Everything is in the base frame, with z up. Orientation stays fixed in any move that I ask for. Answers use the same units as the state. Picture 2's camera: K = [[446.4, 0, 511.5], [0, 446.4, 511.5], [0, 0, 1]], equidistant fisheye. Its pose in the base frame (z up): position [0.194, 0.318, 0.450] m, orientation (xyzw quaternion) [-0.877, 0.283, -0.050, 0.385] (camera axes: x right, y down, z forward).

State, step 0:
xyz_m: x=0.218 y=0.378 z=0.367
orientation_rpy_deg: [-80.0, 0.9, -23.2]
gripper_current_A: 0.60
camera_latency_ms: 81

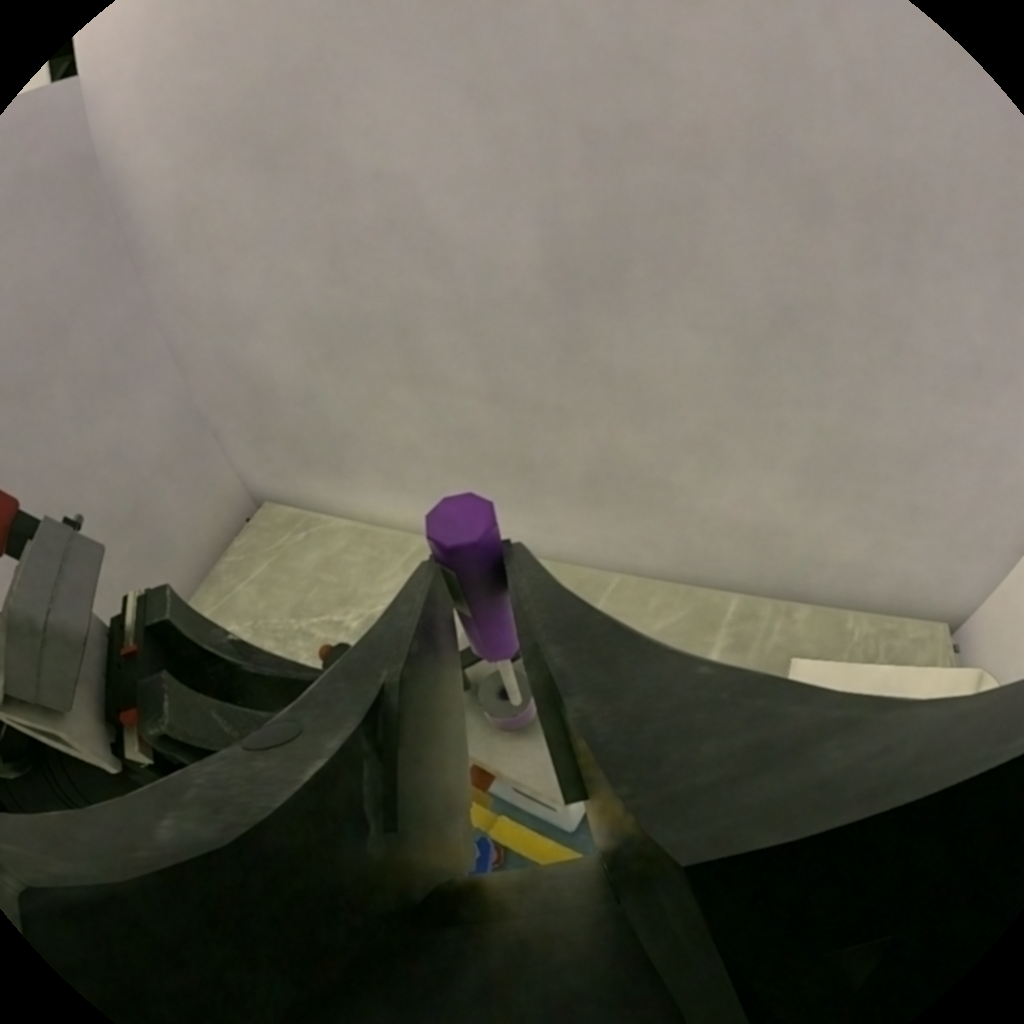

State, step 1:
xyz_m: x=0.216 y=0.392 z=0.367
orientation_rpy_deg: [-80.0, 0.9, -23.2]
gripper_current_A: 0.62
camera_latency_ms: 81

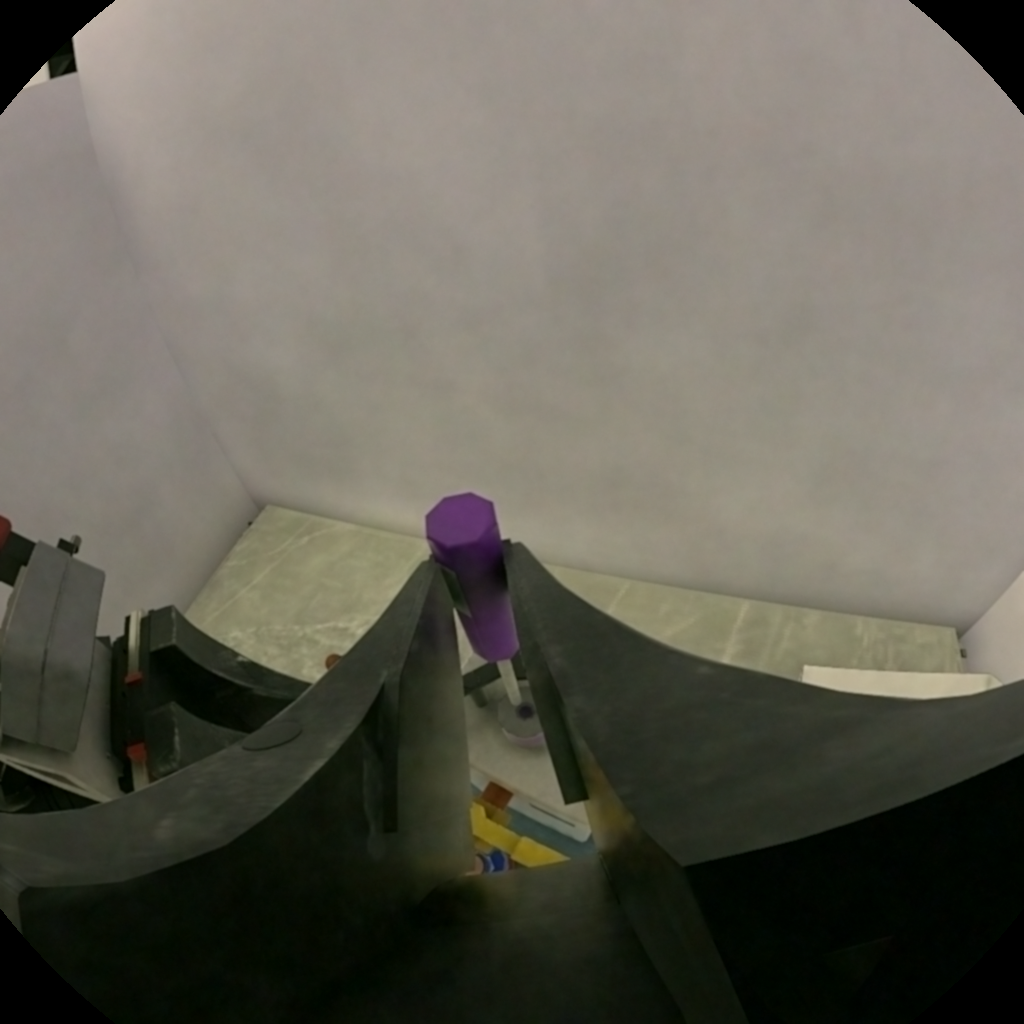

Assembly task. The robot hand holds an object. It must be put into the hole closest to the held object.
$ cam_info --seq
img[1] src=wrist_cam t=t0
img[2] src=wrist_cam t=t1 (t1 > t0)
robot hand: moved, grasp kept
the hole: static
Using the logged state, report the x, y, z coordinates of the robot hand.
x=0.216 y=0.392 z=0.367
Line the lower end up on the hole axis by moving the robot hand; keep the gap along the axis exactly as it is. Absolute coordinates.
x=0.218 y=0.389 z=0.367
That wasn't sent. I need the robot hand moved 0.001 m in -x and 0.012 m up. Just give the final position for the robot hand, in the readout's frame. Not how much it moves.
x=0.215 y=0.392 z=0.379
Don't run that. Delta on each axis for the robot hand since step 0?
x=-0.002 y=0.014 z=0.000
